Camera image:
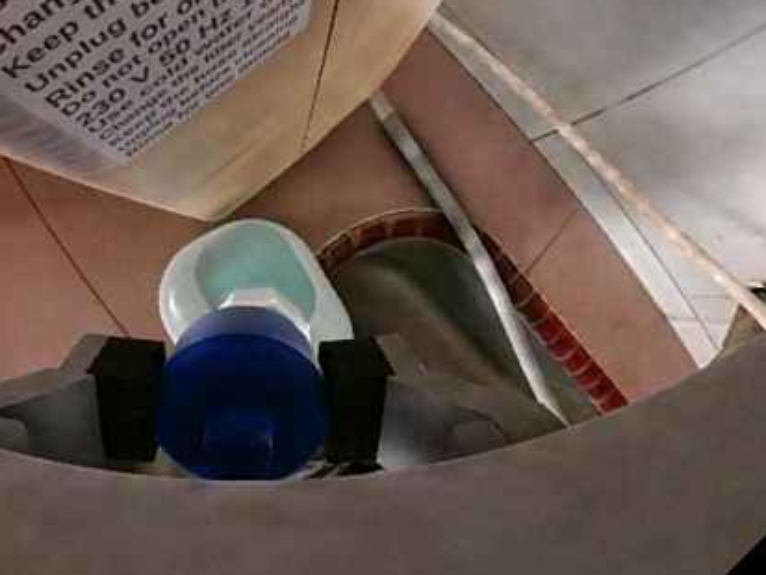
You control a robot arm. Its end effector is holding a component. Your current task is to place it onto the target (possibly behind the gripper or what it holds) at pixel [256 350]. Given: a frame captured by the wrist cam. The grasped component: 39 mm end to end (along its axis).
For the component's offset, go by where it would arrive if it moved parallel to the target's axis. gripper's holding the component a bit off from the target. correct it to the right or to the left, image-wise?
to the right
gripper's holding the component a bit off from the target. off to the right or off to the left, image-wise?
to the left
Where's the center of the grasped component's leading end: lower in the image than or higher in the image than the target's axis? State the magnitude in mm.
lower, 4 mm
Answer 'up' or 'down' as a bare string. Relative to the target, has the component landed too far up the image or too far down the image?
down
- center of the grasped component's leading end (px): [243, 370]
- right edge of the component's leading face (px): [315, 368]
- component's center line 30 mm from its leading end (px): [238, 434]
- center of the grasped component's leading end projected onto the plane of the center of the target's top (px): [243, 366]
